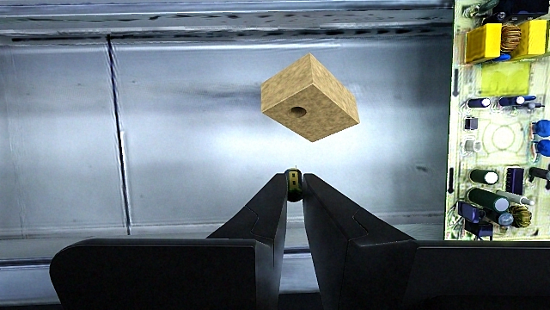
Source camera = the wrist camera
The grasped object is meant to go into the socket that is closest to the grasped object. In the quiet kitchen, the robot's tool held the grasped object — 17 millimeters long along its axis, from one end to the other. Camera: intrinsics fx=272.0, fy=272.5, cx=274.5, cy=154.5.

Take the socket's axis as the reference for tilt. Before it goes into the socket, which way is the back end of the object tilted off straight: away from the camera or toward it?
The back end is tilted 26° toward the camera.
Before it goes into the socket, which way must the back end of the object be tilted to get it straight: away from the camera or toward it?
The back end must be tilted 26° away from the camera.
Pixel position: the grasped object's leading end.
x=292, y=168
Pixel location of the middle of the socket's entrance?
x=296, y=112
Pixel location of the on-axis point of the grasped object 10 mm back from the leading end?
x=293, y=183
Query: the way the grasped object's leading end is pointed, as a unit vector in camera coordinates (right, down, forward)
[0.01, -0.61, 0.79]
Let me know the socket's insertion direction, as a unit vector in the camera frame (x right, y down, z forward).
[-0.03, -0.90, 0.44]
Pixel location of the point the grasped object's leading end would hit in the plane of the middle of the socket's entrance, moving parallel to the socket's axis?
x=288, y=113
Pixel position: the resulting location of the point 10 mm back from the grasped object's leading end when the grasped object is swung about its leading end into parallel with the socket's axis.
x=293, y=189
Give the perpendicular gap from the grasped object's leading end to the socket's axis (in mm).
4.0
